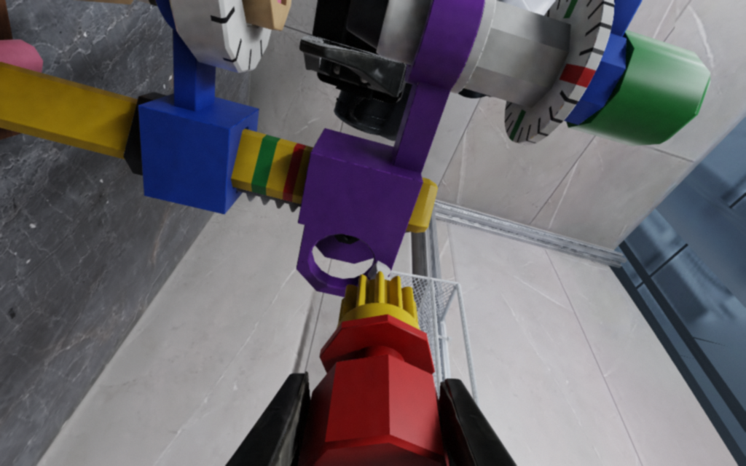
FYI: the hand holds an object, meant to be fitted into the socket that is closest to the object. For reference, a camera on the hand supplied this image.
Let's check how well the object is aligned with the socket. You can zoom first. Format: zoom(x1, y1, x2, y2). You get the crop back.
zoom(310, 160, 470, 320)
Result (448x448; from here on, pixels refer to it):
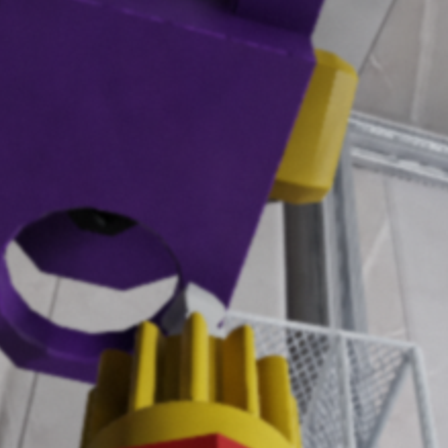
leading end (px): [193, 298]
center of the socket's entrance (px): [104, 198]
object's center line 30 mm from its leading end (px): [191, 435]
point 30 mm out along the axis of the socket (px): [87, 295]
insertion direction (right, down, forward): [0.03, -0.50, 0.86]
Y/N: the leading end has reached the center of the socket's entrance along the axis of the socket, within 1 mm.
no
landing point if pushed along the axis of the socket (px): [195, 188]
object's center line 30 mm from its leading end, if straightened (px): [191, 439]
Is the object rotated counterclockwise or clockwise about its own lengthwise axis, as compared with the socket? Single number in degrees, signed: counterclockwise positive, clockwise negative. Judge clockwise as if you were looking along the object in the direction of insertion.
+15
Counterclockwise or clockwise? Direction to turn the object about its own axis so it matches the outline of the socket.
clockwise
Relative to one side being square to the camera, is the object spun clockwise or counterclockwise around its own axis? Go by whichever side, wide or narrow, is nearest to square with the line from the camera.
clockwise
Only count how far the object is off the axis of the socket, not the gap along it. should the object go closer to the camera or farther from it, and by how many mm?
farther from the camera, 3.9 mm
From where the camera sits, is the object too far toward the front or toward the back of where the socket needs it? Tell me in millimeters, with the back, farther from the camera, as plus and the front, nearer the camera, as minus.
-3.9 mm
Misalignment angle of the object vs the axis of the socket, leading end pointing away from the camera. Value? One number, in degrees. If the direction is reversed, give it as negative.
+1
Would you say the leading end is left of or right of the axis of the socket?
right
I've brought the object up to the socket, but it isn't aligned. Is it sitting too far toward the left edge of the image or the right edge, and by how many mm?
The right edge, 16.1 mm
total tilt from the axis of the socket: 1°
